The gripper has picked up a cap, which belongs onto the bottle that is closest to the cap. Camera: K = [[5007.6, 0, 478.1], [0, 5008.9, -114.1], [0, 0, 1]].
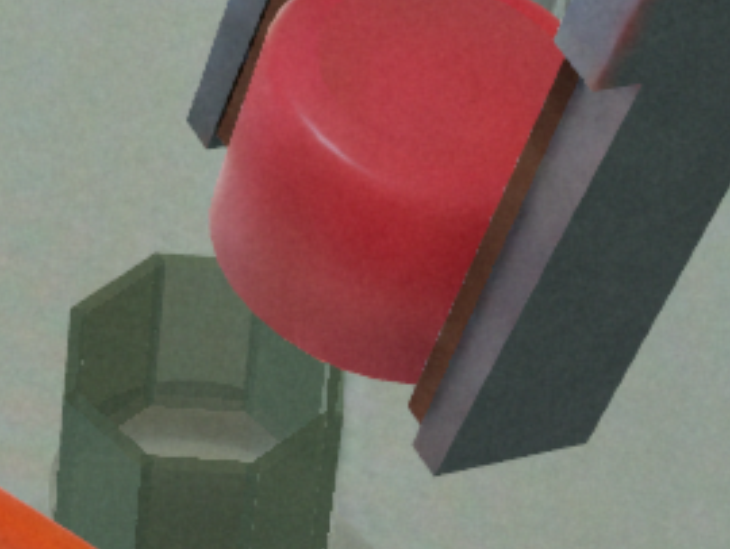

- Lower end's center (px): (380, 267)
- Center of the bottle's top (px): (205, 362)
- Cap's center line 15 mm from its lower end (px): (426, 142)
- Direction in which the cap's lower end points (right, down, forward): [-0.27, 0.75, 0.61]
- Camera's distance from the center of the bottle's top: 43.8 cm
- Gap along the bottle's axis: 9.4 mm
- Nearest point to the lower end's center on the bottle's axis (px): (212, 291)
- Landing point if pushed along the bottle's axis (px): (370, 336)
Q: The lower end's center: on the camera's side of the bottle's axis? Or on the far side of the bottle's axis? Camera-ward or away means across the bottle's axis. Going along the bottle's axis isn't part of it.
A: Far side
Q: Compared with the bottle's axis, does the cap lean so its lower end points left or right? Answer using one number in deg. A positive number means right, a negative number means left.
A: -10
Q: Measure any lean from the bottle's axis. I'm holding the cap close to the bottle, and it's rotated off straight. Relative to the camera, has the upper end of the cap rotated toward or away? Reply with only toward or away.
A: away
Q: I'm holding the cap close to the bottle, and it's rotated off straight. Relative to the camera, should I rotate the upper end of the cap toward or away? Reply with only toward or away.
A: toward
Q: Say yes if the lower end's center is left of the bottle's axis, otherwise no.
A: No
